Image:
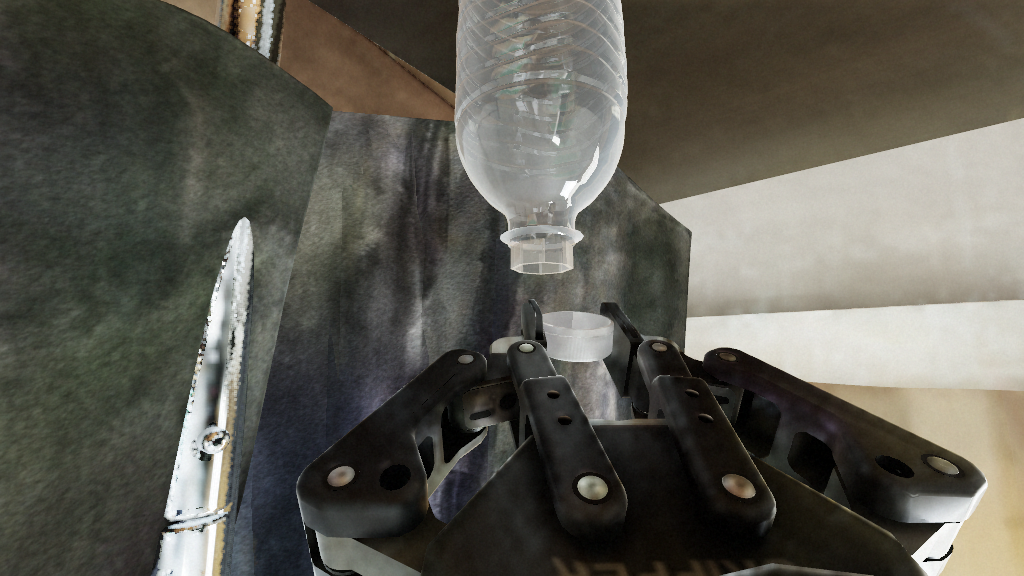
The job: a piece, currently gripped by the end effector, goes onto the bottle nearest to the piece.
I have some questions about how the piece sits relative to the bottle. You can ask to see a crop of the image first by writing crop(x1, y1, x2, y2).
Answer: crop(470, 200, 670, 400)
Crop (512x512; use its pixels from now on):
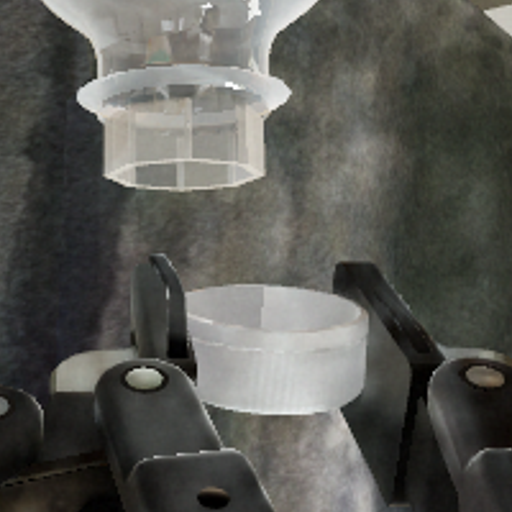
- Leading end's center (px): [269, 306]
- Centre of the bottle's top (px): [184, 175]
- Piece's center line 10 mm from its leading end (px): [266, 371]
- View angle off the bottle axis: 78.3°
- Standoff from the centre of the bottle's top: 18.7 mm
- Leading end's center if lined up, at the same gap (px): [186, 303]
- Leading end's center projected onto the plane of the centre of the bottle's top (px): [266, 182]
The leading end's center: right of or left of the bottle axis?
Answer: Right
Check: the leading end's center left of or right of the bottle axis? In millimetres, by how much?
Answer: Right, 12.0 mm
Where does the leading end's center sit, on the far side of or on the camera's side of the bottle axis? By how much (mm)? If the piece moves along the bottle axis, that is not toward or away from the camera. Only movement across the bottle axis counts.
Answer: Far side, 6.0 mm
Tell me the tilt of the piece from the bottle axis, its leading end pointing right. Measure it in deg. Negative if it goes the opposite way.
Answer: 3.0
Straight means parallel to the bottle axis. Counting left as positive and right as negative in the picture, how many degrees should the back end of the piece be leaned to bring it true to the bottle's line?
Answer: -3.0°
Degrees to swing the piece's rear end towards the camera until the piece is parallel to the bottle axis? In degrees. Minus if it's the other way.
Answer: 18.3
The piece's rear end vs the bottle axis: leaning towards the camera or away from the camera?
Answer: Away
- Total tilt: 18.6°
